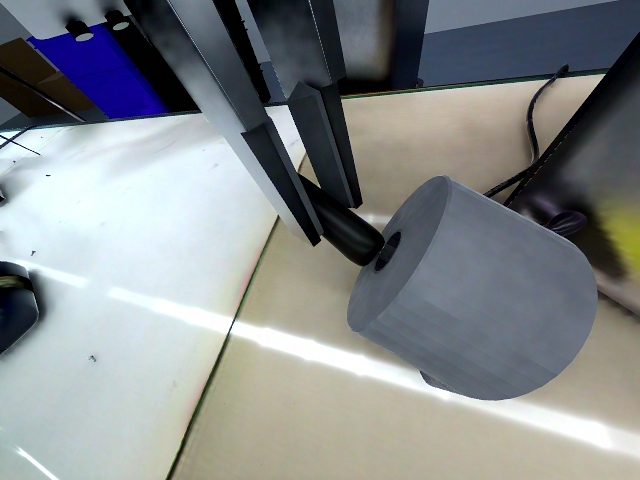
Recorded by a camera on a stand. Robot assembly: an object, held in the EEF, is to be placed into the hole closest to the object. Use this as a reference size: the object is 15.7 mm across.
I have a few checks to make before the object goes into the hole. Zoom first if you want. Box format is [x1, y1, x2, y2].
[290, 170, 470, 350]
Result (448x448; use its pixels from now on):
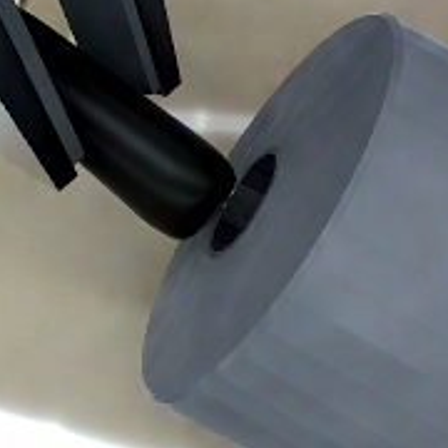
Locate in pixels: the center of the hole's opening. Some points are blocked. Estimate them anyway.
(242, 202)
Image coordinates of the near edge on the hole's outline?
(257, 209)
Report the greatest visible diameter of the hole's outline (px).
113 px
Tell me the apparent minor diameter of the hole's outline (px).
29 px
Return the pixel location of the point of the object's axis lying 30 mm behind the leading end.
(72, 98)
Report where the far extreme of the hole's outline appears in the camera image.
(230, 197)
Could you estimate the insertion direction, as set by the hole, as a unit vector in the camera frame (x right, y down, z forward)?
[0.87, 0.49, -0.05]
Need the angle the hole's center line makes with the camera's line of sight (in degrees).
76°
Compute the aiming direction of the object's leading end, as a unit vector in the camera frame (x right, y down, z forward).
[0.70, 0.62, -0.36]
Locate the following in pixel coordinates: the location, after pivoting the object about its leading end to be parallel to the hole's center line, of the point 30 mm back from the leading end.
(38, 115)
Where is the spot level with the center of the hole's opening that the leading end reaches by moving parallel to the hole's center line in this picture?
(229, 221)
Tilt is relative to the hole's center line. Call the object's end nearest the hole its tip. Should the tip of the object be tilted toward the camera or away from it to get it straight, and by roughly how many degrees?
Away from the camera, 19°
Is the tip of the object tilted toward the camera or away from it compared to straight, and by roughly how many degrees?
Toward the camera, 19°
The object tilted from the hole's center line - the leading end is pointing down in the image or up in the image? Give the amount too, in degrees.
Down, 10°
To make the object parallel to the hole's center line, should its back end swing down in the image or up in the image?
Down
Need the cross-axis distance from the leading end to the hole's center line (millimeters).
3.5 mm
